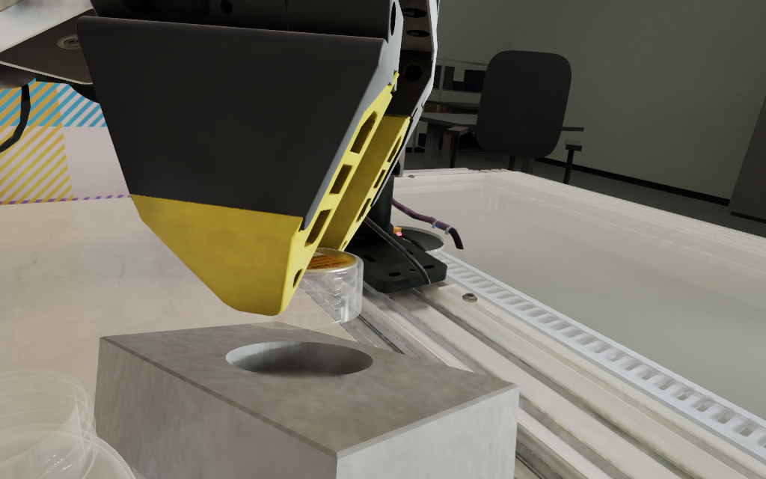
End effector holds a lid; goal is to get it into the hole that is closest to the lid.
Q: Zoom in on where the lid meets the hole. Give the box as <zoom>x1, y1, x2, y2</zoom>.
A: <zoom>80, 110, 420, 450</zoom>
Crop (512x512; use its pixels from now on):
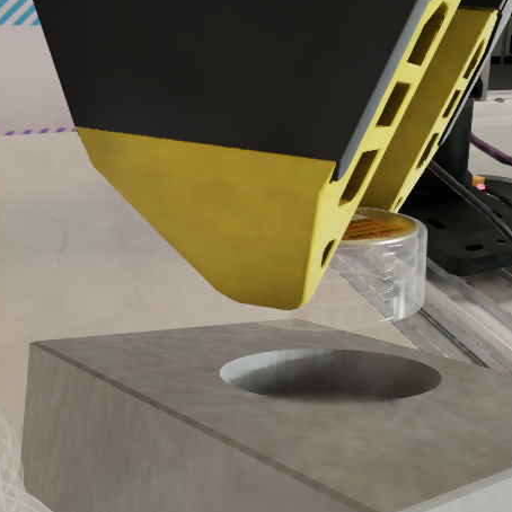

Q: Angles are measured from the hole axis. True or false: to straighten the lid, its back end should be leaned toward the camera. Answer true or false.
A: false

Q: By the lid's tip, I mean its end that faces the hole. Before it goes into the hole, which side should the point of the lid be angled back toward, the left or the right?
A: It should be angled back toward the left.

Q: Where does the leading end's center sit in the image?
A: (325, 296)

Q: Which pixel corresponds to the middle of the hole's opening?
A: (333, 371)

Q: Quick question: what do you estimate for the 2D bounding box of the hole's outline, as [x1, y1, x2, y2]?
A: [219, 348, 441, 402]

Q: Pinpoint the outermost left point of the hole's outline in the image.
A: (221, 368)

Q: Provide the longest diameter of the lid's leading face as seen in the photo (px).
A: 202 px

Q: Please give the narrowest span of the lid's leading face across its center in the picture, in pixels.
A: 61 px

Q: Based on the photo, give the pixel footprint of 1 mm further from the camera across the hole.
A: 1.2

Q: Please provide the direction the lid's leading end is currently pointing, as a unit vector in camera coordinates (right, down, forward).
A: [-0.06, 0.99, 0.16]

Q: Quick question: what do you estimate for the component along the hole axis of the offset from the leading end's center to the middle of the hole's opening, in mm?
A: 14.5 mm

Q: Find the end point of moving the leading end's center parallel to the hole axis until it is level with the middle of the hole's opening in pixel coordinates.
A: (320, 370)

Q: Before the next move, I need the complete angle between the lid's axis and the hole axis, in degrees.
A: 9.9°
